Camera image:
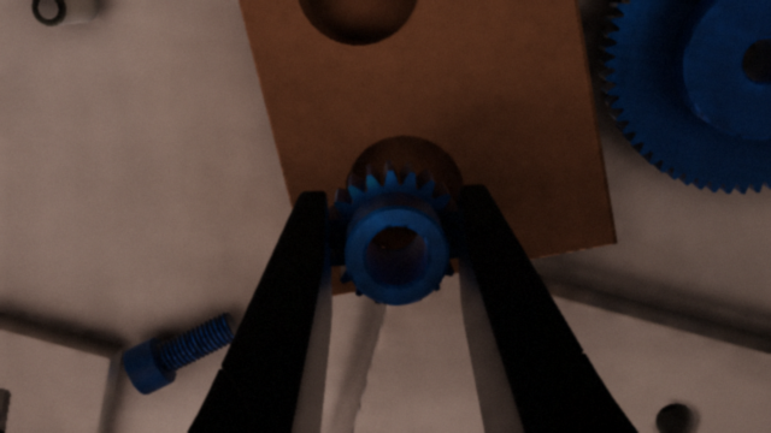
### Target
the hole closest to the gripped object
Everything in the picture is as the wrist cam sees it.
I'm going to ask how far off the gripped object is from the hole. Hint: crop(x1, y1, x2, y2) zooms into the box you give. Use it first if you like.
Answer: crop(260, 70, 540, 350)
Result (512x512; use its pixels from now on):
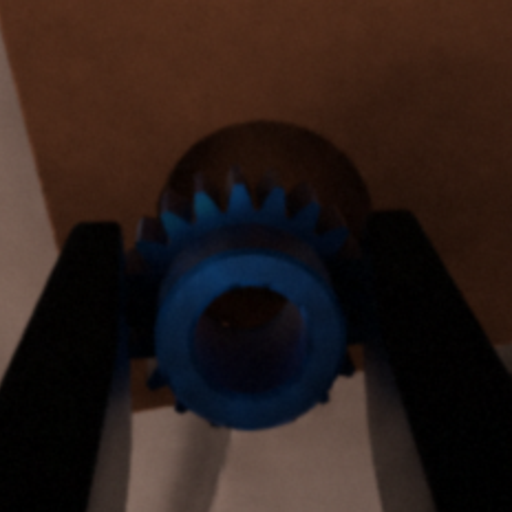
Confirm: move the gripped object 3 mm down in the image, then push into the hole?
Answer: Not yet. Swing the gripped object's tail end 6° left, pivoting on its leading end. Then make that move, and slide it straight in.
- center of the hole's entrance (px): (264, 227)
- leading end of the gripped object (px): (242, 280)
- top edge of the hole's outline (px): (265, 119)
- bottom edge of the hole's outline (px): (263, 332)
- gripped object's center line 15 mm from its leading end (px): (248, 323)
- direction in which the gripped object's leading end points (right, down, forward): [-0.02, -0.23, 0.97]
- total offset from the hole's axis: 3 mm
